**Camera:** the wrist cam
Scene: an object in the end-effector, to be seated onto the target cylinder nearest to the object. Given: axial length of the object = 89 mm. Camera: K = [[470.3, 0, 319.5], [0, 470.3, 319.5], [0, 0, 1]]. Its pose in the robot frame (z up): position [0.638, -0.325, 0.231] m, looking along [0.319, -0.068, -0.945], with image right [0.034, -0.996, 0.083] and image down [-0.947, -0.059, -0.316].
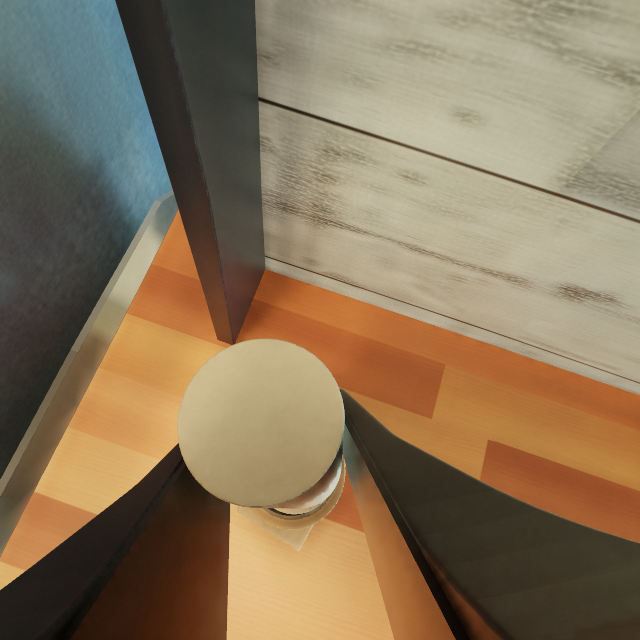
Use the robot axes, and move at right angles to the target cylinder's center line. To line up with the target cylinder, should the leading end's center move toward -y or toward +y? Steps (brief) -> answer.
Move to the right ≈ -1.5 mm, along [0.03, -1.00, 0.00]
Move toward the bottom of the picture ≈ 2.0 mm, along [-1.00, -0.03, 0.00]
y: -1.5 × -1.0 + 2.0 × -0.03 = 1.4 mm
Answer: +y
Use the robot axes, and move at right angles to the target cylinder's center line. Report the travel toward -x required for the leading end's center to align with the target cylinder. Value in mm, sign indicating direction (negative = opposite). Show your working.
Move to the right ≈ -1.5 mm, along [0.03, -1.00, 0.00]
Move toward the bottom of the picture ≈ 2.0 mm, along [-1.00, -0.03, 0.00]
x: -1.5 × 0.03 + 2.0 × -1.0 = -2.0 mm
Answer: 2.0
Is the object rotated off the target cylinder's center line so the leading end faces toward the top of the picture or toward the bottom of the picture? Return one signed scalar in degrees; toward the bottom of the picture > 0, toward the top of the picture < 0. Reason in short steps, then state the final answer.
Leading end at (299, 464)
50 mm back along its center line: (284, 446)
If it were straight, that would be at (308, 458)
The difference has a component of 12.6 px toward the top of the picture
At about 4.21 px/mm, that's 12.6 / 4.21 = 3.0 mm
Its tail end leans asin(3.0 / 50) = 3° that way, so its leading end points toward the bottom of the picture
Answer: 3
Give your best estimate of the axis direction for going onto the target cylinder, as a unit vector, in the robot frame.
[0.00, 0.00, -1.00]
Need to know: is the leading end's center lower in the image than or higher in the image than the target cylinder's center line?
higher
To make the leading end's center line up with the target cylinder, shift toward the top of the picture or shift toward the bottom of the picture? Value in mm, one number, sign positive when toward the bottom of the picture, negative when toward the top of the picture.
2.0
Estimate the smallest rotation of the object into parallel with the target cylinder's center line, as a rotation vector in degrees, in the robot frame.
[7, -3, 0]
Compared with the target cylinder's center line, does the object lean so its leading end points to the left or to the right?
right
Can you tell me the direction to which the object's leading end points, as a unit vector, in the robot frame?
[-0.06, -0.12, -0.99]
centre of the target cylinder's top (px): (295, 470)
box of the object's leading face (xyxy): [258, 422, 341, 508]
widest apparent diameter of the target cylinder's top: 87 px
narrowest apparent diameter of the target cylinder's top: 81 px
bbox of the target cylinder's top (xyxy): [253, 428, 336, 514]
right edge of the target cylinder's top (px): (336, 470)
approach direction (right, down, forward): [-0.08, 0.32, 0.95]
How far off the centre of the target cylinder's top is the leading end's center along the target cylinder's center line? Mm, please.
Unclear from nearly end-on: about 0 to 13 mm. A look from the side would settle it.
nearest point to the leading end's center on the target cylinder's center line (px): (295, 470)
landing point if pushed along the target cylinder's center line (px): (299, 464)
